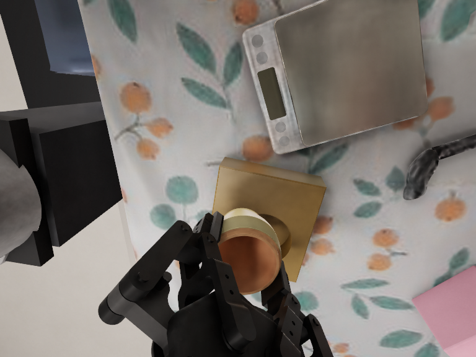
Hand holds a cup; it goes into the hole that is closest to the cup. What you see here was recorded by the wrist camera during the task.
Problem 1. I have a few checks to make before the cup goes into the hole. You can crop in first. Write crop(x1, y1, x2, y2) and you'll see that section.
crop(160, 150, 320, 310)
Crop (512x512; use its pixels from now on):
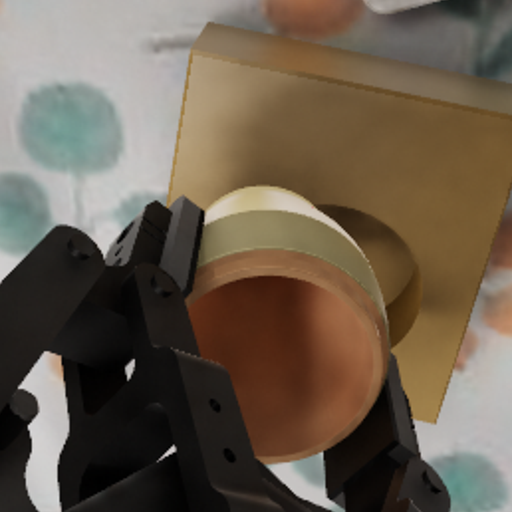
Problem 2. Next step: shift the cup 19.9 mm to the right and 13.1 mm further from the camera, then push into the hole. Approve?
No. Tilt the cup's rear end 7° to the left and 3° further from the camera, pivoting on its leading end. Then make that move, and slide it straight in.
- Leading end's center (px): x=261, y=249
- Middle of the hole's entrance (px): x=326, y=289
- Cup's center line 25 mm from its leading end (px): x=264, y=296
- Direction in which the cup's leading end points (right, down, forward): [-0.01, -0.30, 0.95]
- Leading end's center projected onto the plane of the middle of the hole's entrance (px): x=263, y=240
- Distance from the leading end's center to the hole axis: 23.8 mm
